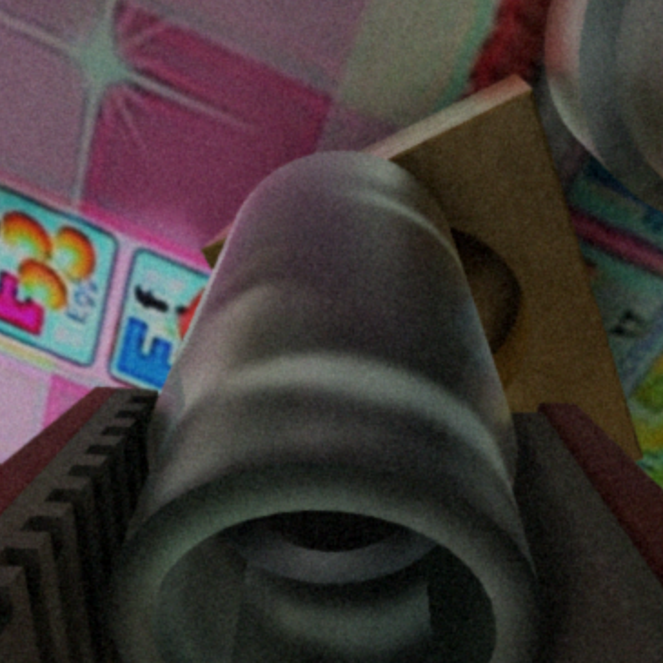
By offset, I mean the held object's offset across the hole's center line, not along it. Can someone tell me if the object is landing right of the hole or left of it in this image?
It's landing left of it.
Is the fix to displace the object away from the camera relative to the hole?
Yes
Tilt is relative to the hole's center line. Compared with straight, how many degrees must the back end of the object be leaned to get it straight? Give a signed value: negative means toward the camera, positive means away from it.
-3°
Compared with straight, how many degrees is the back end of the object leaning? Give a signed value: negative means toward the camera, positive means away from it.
+3°
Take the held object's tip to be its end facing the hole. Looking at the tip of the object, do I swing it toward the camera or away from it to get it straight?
Away
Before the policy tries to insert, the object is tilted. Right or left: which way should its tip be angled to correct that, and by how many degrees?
Right, 8 degrees
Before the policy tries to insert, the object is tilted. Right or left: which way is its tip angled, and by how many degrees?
Left, 8 degrees
